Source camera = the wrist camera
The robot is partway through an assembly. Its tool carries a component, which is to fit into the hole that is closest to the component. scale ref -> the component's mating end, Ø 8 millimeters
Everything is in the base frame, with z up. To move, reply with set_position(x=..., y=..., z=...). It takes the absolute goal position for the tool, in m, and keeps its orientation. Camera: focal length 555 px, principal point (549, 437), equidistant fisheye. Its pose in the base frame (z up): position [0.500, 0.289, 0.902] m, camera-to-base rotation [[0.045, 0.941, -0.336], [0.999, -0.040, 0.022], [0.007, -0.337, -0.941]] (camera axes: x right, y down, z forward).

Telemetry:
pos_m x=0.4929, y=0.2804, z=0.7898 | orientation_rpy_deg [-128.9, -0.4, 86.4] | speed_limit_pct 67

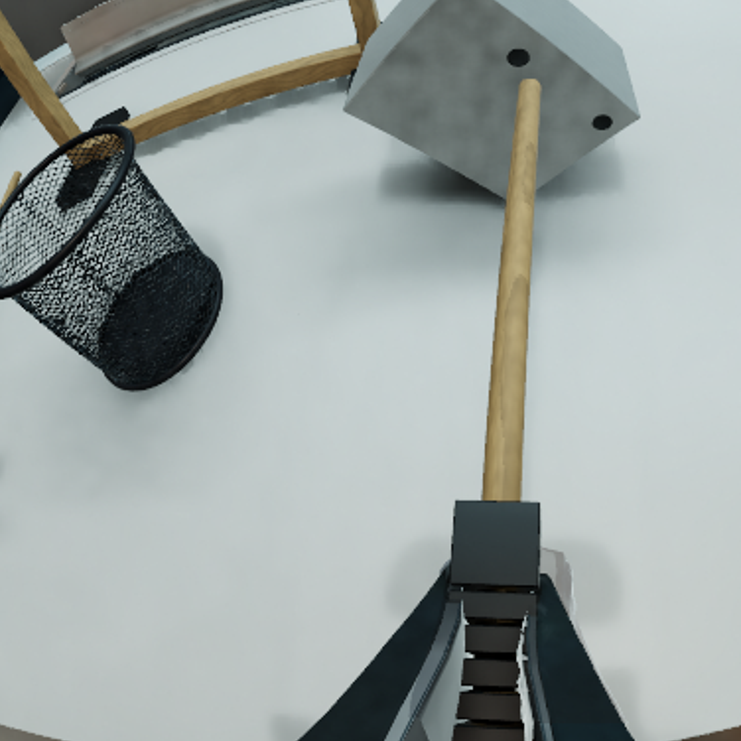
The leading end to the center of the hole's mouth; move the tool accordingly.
set_position(x=0.4757, y=0.2764, z=0.7924)

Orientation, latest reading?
[-128.9, -0.4, 86.4]

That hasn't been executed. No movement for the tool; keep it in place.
set_position(x=0.4929, y=0.2804, z=0.7898)
